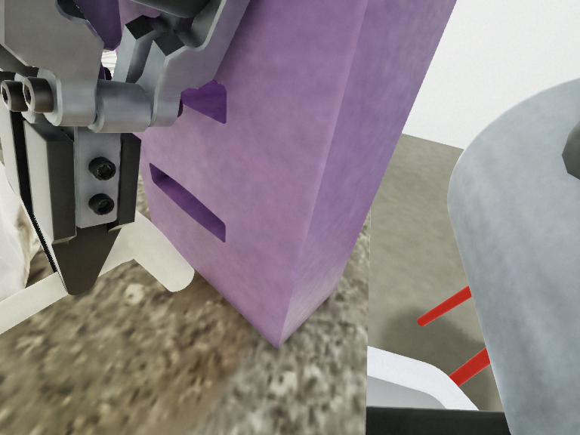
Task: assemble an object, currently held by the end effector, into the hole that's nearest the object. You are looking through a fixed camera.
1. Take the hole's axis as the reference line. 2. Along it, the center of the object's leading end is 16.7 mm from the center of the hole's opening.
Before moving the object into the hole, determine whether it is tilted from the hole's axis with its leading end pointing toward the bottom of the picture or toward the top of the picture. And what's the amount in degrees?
Up, 4°
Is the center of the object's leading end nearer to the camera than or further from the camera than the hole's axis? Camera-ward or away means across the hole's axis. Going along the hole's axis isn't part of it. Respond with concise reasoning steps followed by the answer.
Leading end at (157, 229), hole at (184, 200)
Gap along the axis ≈ 16.7 mm
Pushed straight in, it lands at (193, 212)
Its miss has a component of 1.8 px nearer to the camera
Scale that way ≈ 0.95 px/mm
Offset = 1.8 / 0.95 = 1.9 mm
=> Nearer
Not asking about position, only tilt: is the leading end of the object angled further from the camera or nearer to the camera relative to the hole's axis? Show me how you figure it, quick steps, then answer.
If it were straight, the object would be seen about 73° from end-on
It's seen about 76° from end-on
Its tail end leans 76 - 73 = 3° further from the camera, so its leading end points nearer to the camera
=> Nearer
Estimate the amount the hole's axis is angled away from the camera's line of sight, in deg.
67°
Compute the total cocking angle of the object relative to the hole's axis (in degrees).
5°
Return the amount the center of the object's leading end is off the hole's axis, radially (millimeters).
6.4 mm
